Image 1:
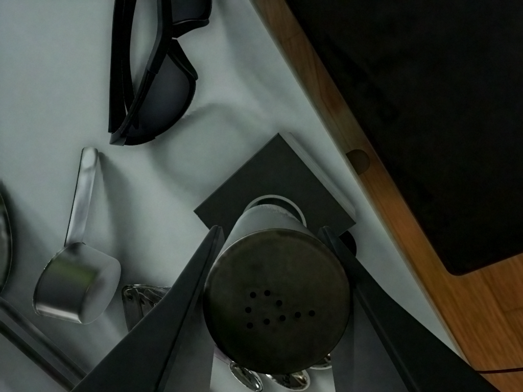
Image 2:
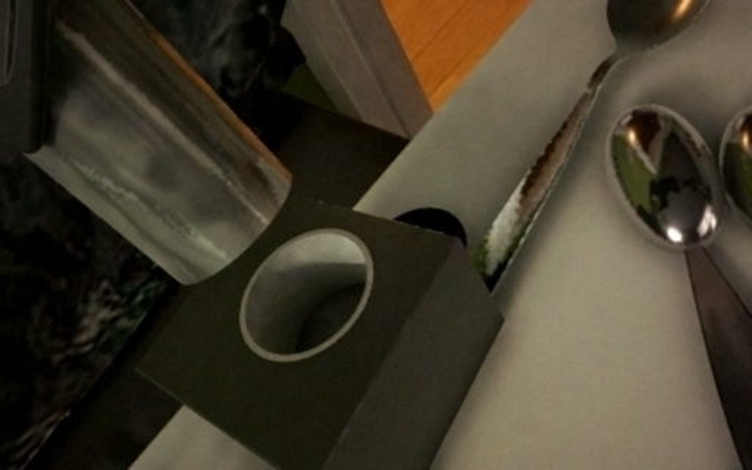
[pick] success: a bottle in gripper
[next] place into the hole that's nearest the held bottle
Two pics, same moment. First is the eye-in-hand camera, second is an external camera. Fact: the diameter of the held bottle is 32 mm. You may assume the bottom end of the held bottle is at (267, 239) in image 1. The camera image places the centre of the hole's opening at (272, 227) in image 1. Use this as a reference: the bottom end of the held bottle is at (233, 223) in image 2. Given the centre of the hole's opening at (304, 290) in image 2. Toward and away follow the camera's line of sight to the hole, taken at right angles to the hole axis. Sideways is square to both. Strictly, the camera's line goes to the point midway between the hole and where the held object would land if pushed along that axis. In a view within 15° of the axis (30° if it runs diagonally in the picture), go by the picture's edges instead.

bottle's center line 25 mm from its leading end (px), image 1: (269, 250)
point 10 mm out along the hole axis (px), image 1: (268, 233)
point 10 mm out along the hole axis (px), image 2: (281, 268)
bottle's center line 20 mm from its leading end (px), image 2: (160, 155)
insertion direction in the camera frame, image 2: [0.42, 0.57, 0.71]
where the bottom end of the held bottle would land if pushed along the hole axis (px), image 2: (294, 285)
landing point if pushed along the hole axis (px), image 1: (278, 224)
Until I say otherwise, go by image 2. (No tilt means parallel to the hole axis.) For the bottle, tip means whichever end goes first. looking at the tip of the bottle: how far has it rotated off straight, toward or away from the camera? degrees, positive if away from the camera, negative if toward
-17°
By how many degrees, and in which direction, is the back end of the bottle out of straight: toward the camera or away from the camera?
17°, away from the camera
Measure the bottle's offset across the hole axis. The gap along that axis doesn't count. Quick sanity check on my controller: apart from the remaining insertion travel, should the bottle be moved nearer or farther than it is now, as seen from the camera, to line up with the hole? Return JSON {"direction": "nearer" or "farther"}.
{"direction": "nearer"}
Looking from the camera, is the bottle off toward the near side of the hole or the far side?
Far side
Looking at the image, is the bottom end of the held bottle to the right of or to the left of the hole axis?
left
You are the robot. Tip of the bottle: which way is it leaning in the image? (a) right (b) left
a
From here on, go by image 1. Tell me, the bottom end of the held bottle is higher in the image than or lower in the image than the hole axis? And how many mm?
2 mm higher
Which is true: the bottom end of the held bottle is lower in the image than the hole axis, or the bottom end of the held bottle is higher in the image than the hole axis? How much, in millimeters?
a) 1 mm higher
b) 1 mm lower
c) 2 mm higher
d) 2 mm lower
c
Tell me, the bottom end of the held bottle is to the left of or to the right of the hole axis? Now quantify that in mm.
3 mm right
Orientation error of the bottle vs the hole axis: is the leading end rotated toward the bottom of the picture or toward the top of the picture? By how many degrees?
9° down
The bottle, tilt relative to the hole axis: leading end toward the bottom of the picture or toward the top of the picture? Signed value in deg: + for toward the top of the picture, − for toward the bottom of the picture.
-9
